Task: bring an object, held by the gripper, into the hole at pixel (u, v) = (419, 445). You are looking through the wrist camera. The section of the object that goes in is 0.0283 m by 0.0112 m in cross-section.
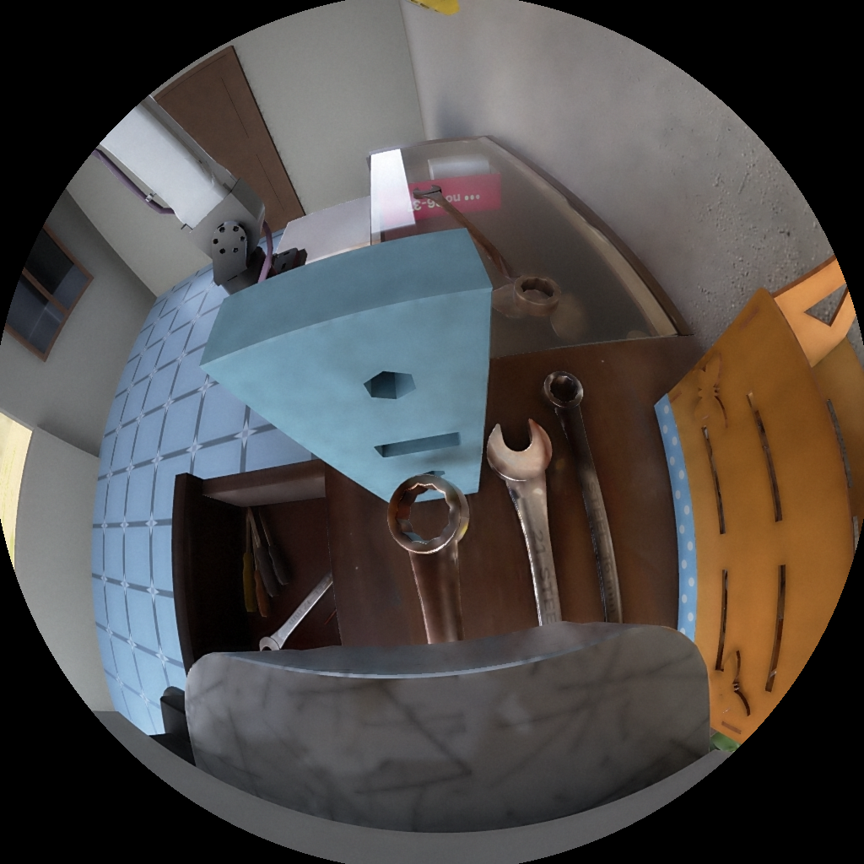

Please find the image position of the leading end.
(422, 477)
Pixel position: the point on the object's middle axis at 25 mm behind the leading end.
(431, 540)
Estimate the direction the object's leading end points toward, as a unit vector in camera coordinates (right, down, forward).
[-0.14, -0.91, 0.40]
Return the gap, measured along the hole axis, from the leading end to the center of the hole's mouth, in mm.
7.6
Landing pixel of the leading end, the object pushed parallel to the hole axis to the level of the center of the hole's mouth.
(420, 458)
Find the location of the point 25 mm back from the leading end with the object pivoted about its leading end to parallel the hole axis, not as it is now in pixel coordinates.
(431, 540)
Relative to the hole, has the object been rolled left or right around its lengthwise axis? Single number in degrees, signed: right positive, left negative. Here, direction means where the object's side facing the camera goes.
-16
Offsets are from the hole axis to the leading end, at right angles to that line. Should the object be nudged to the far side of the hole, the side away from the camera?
No
